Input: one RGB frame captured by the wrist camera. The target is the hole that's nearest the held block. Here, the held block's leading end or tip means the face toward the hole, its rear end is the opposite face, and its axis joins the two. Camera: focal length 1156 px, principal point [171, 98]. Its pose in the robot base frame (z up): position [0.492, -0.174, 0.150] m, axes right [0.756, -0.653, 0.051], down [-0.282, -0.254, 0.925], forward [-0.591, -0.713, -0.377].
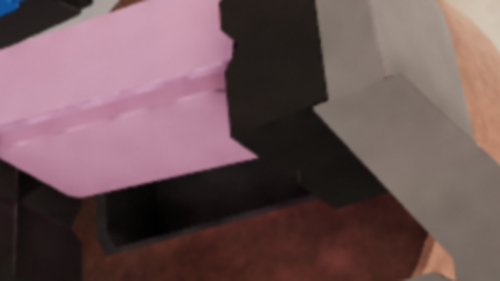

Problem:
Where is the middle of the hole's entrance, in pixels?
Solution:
[211, 165]

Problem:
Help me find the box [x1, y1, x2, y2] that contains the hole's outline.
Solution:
[104, 71, 340, 249]

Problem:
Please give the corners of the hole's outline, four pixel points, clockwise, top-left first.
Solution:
[104, 148], [328, 71], [340, 186], [107, 249]

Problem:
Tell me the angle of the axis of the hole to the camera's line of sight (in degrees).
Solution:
42°

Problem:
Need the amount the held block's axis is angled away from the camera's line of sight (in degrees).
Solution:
45°

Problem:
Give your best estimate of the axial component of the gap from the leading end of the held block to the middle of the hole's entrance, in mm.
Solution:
9 mm

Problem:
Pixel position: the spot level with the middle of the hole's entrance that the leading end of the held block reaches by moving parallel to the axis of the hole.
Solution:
[245, 149]

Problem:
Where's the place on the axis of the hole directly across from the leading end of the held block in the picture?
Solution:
[158, 148]

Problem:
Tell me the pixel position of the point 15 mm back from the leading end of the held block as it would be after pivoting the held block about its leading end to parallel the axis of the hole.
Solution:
[94, 93]

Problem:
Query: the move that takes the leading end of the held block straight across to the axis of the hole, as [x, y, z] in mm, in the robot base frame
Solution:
[-5.0, 0.0, 0.7]

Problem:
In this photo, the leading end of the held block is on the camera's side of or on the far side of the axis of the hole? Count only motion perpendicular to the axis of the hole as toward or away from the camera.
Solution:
camera's side

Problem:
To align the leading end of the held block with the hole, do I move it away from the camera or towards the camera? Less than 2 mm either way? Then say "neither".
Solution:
away

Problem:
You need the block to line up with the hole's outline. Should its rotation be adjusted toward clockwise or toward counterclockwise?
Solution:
It should be adjusted toward counterclockwise.

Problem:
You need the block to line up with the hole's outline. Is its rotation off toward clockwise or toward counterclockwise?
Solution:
It's off toward clockwise.

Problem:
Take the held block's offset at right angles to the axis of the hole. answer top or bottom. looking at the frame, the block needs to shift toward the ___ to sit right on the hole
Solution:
bottom

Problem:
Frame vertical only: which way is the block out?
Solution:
Toward the top

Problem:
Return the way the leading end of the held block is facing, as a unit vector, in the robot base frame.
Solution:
[-0.07, -0.99, 0.16]

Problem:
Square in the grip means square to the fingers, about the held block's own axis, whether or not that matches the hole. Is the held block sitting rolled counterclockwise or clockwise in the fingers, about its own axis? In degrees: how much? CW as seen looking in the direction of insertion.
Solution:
clockwise, 9°

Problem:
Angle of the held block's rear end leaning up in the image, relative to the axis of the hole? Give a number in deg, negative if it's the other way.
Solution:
10
